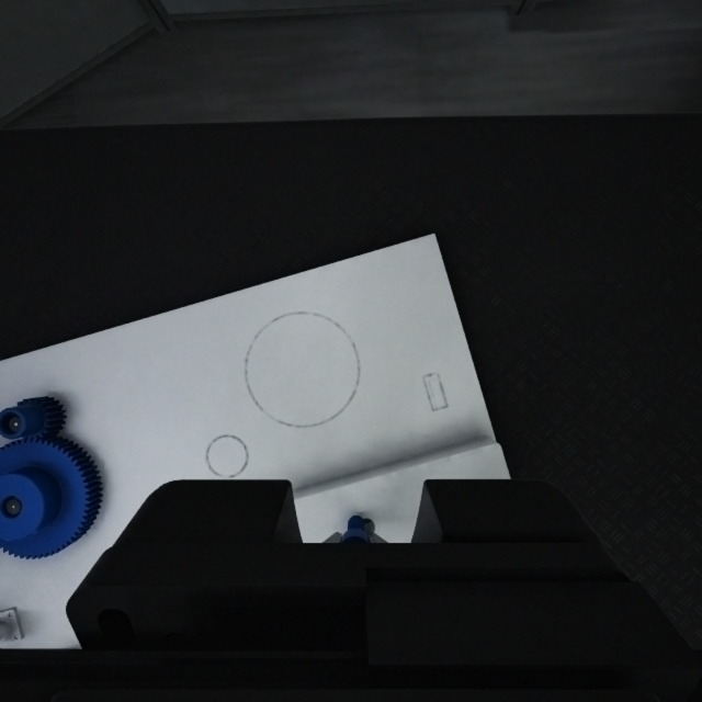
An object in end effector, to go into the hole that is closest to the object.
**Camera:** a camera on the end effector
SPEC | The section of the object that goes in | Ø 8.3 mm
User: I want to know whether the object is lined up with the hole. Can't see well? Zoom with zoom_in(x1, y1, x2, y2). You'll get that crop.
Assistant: zoom_in(320, 470, 430, 580)
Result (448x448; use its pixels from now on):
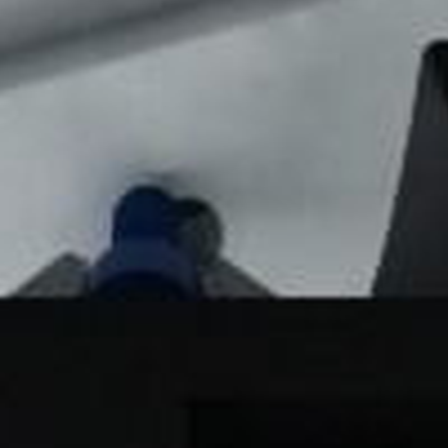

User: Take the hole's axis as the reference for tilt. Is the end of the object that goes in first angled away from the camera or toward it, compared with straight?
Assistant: away

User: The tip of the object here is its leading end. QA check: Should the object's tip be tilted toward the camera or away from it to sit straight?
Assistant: The tip should be tilted 3° toward the camera.

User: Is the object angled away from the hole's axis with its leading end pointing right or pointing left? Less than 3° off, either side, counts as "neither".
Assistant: neither

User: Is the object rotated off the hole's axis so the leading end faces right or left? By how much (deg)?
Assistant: 1° right

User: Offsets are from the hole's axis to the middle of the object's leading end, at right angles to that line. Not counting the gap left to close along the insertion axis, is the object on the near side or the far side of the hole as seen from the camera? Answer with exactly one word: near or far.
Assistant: near
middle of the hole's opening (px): (186,235)
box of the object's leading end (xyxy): [113, 184, 181, 254]
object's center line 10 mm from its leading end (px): (144,256)
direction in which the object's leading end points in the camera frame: [0.05, 0.07, 1.00]
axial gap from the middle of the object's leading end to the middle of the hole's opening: 2 mm
